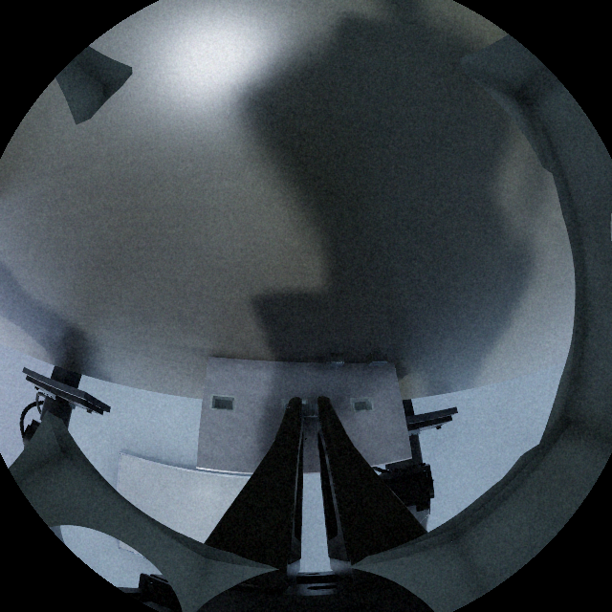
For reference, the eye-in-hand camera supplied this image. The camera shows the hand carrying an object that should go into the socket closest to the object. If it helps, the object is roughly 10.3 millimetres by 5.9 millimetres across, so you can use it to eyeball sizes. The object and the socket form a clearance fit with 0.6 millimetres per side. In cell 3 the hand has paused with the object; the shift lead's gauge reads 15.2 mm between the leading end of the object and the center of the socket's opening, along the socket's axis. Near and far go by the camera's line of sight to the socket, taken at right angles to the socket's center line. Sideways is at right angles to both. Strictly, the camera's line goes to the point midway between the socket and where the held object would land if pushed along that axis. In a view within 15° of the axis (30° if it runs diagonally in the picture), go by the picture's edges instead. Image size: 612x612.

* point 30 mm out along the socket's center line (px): (304, 389)
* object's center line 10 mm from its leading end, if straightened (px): (313, 405)
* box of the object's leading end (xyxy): [298, 404, 320, 417]
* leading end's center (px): (309, 410)
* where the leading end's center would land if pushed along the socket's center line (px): (304, 417)
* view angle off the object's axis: 1°
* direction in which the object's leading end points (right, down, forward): [0.00, 0.44, 0.90]
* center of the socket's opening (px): (295, 406)
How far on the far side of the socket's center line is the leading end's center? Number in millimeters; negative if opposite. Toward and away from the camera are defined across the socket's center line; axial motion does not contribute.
-2.3
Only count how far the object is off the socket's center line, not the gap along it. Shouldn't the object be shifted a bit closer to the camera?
No
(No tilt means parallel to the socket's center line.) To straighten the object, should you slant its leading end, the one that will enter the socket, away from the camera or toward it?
toward
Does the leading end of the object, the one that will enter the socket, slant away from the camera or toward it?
away
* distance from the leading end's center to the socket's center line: 7.5 mm
